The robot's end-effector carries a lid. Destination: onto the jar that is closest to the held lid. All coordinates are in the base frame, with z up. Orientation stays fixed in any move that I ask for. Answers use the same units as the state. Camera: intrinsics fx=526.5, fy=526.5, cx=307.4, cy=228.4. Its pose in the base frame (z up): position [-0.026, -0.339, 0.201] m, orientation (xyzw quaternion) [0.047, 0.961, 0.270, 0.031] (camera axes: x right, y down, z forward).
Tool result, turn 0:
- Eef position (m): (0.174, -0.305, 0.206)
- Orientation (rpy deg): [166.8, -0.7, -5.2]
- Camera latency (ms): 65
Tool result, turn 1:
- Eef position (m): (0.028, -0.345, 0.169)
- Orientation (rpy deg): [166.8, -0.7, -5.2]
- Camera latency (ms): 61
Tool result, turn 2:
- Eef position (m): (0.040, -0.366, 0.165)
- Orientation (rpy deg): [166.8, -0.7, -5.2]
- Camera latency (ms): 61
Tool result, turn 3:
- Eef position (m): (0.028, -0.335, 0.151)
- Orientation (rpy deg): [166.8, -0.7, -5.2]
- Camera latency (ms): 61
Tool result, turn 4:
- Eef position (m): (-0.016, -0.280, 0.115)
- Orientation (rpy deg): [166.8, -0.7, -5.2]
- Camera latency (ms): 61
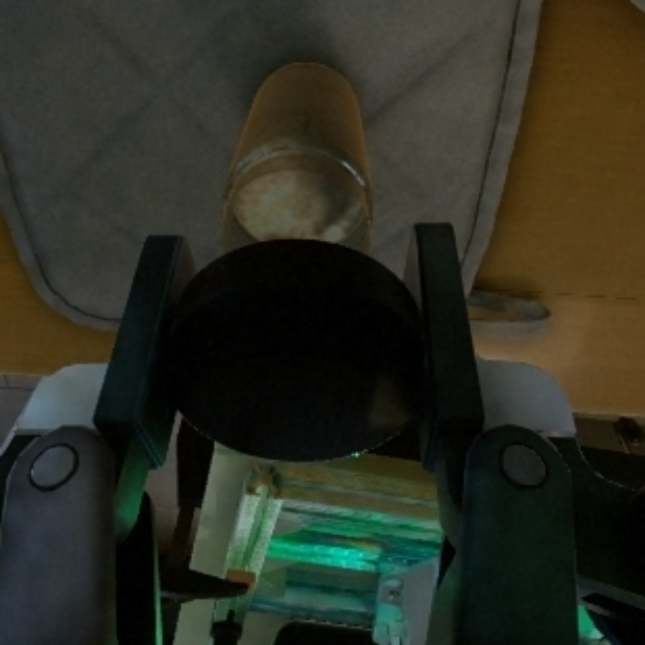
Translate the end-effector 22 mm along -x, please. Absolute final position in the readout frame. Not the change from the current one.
(-0.038, -0.280, 0.115)

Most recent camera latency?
61 ms

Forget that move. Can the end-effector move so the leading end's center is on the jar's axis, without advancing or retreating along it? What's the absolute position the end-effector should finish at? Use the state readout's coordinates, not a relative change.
(-0.013, -0.278, 0.115)
